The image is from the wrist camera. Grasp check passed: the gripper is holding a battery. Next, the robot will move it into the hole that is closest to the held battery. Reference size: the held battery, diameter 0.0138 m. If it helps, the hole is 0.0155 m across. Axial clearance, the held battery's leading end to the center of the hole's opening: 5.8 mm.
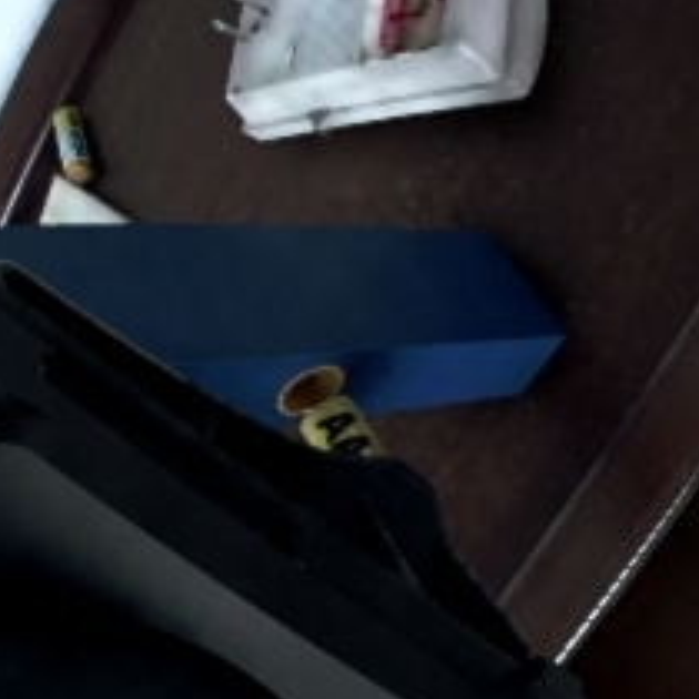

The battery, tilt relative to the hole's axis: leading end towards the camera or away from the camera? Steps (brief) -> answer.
If it were straight, the battery would be seen about 62° from end-on
It's seen about 69° from end-on
Its back end leans 69 - 62 = 7° away from the camera, so its leading end points towards the camera
Final answer: Towards
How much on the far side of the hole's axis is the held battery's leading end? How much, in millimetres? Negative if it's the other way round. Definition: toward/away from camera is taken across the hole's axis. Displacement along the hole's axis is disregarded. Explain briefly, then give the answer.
Leading end at (324, 412), hole at (311, 391)
Gap along the axis ≈ 5.8 mm
Pushed straight in, it lands at (314, 394)
Its miss has a component of 3.9 px away from the camera
Scale that way ≈ 2.09 px/mm
Offset = 3.9 / 2.09 = 1.9 mm
Final answer: 1.9
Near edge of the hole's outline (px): (302, 376)
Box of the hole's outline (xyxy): [281, 369, 340, 412]
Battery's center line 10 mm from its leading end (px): (346, 446)
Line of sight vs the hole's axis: 60°
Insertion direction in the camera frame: [-0.45, -0.76, 0.46]
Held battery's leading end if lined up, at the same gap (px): (321, 409)
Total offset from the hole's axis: 1.9 mm
